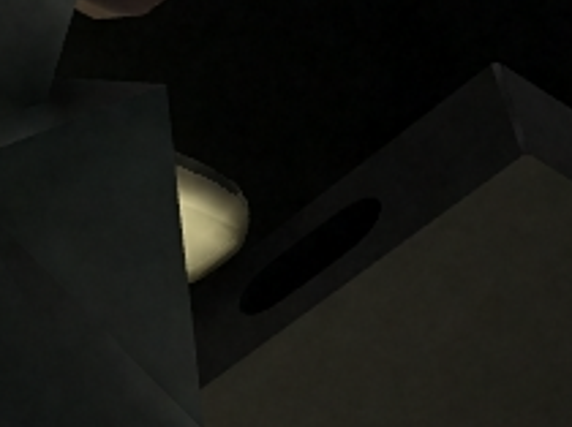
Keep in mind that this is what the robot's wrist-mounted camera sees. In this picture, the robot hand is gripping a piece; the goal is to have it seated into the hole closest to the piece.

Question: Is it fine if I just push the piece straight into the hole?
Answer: No. Tilt the piece's rear end 3° up in the image and 6° away from the camera, pivoting on its leading end. Shift the piece 4.7 mm up in the image and 10.0 mm toward the camera. Then push it straight in.
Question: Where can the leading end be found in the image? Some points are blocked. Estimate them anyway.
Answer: (223, 257)
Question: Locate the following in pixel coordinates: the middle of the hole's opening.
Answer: (307, 257)
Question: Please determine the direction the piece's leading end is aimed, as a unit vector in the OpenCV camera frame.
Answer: [0.81, 0.37, 0.46]
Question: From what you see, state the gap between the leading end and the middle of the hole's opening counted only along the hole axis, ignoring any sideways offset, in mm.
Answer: 2.8 mm
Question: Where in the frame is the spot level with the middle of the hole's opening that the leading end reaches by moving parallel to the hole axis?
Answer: (240, 267)
